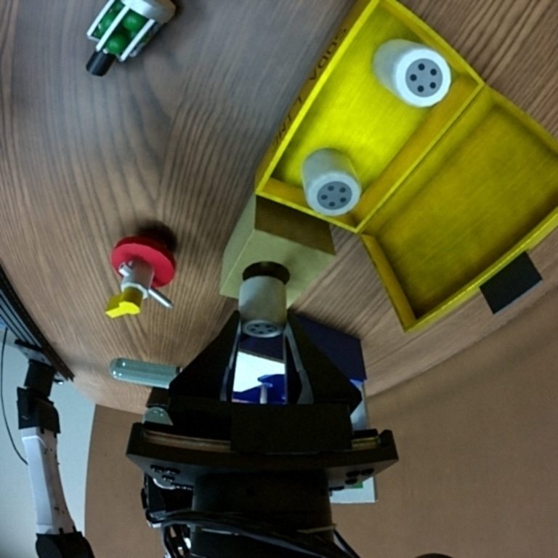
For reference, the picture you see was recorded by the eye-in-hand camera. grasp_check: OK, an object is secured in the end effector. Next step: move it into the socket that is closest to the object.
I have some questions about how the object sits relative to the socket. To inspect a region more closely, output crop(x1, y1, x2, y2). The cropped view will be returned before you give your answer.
crop(200, 220, 320, 340)
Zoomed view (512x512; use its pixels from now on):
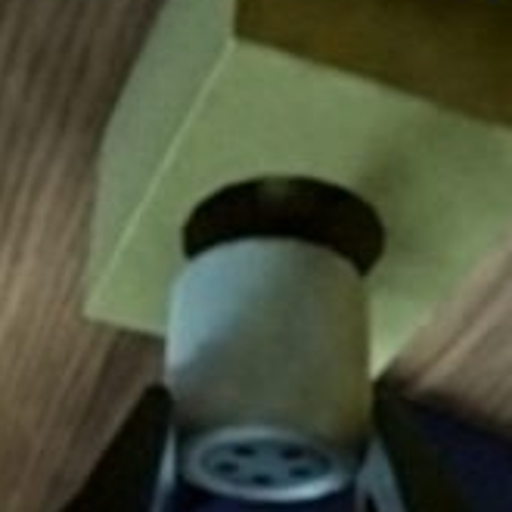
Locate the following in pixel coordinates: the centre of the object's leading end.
x=272, y=286
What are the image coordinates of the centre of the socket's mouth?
x=283, y=242
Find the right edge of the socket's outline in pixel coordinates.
x=387, y=242
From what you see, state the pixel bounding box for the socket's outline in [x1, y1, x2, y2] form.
[181, 174, 385, 301]
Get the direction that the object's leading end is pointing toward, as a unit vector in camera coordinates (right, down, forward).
[0.01, -0.84, 0.55]
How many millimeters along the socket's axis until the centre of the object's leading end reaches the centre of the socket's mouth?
3.1 mm
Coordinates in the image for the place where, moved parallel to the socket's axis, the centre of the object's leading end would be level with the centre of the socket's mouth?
x=272, y=270
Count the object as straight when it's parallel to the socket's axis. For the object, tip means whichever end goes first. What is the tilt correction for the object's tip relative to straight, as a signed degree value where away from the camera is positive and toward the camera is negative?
+5°
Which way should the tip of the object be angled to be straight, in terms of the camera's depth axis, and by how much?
Away from the camera, 5°
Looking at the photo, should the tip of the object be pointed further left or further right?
It should be pointed further left.
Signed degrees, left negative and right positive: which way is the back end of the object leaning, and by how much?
-2°
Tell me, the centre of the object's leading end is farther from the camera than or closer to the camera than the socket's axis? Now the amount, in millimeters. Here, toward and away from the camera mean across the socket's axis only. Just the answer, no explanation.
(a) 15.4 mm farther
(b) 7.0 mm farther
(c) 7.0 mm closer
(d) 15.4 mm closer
b
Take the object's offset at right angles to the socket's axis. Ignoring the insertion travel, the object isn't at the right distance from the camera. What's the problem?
It's too far from the camera.
